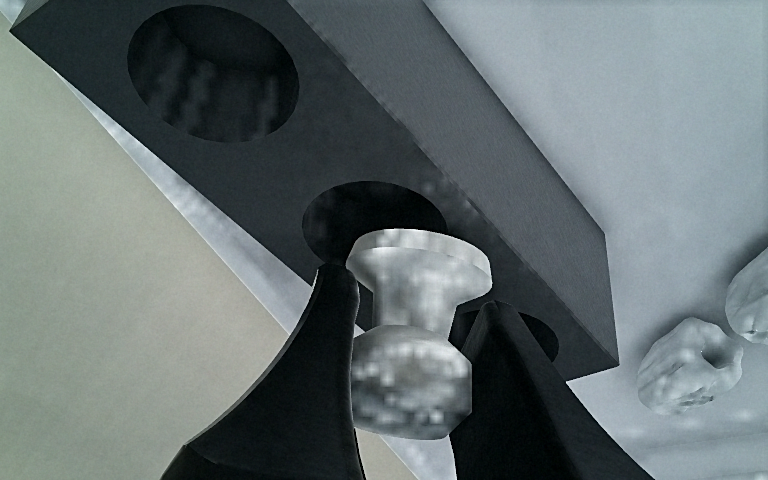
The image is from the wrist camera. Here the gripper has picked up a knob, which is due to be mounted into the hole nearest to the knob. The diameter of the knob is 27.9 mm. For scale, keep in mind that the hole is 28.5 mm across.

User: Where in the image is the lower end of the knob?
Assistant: (421, 256)
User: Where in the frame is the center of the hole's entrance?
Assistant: (374, 233)
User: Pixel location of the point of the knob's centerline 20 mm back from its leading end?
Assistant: (406, 357)
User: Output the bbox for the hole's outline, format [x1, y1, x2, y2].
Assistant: [302, 181, 448, 279]
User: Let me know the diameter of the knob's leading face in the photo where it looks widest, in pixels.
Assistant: 140
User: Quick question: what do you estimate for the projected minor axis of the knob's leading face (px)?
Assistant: 51
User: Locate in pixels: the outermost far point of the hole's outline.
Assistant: (372, 278)
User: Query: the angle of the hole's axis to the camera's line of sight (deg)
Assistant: 48
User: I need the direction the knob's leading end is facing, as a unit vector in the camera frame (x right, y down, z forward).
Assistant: [0.15, -0.92, 0.37]
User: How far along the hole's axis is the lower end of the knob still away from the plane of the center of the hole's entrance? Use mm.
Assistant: 5 mm
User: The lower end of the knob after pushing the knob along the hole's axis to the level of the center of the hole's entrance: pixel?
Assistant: (422, 237)
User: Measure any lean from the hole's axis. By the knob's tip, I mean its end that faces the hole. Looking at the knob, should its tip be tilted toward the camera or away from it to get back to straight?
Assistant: away
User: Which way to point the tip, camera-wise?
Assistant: Away from the camera.
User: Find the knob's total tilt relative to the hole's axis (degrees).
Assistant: 19
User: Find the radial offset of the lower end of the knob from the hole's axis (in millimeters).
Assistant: 9
